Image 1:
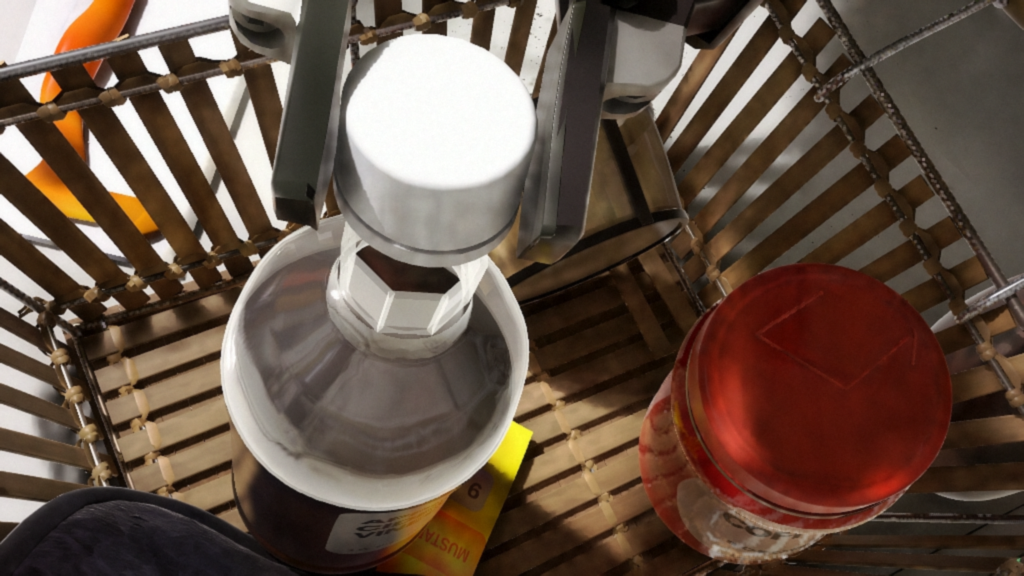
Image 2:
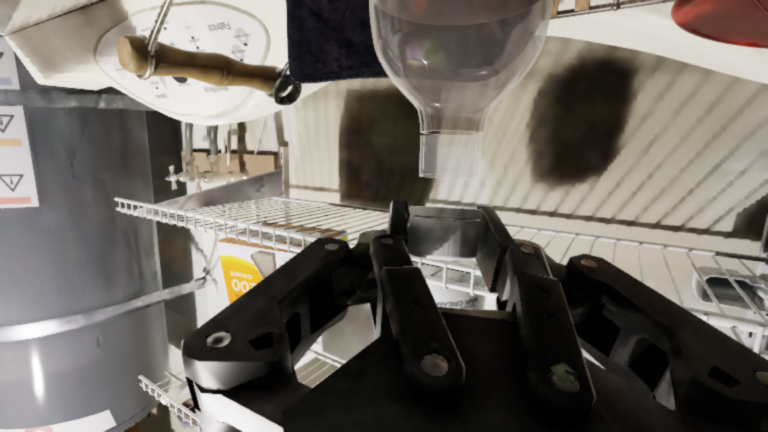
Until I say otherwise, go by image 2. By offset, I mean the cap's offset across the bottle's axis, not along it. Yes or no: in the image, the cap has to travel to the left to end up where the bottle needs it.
No

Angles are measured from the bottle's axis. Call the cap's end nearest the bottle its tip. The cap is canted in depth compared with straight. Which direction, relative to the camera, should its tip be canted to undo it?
Toward the camera

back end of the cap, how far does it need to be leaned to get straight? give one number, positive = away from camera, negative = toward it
+9°

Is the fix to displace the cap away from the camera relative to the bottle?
Yes

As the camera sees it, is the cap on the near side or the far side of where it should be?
the near side
